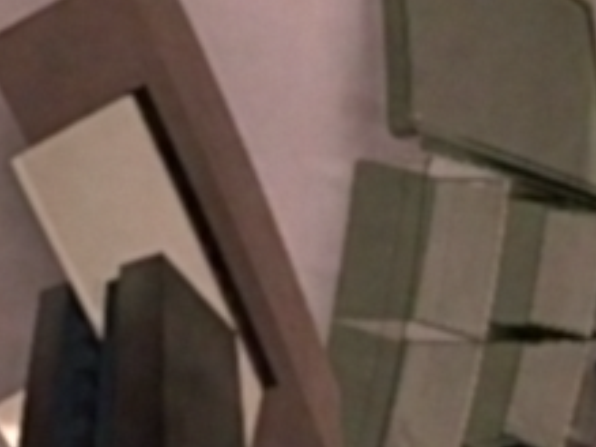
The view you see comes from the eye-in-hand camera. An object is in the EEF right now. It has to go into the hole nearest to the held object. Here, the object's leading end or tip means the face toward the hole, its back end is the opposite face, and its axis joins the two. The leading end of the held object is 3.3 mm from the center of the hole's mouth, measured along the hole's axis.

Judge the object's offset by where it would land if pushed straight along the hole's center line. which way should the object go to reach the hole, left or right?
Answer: right
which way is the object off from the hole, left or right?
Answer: left
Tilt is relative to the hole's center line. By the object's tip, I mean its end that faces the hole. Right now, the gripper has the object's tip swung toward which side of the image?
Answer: Right
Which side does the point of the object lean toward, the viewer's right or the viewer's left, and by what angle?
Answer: The viewer's right, 3°
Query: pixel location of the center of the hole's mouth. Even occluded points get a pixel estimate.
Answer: (211, 253)
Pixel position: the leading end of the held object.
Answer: (200, 256)
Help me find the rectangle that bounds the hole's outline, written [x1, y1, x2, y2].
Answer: [124, 83, 279, 390]
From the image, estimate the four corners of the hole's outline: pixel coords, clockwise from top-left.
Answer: (124, 92), (146, 83), (279, 386), (260, 390)
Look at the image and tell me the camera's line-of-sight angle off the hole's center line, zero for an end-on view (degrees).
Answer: 28°
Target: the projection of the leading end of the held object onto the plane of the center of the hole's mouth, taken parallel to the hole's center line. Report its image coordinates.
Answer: (203, 248)
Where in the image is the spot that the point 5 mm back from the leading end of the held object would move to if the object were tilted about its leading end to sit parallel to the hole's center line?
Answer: (196, 270)
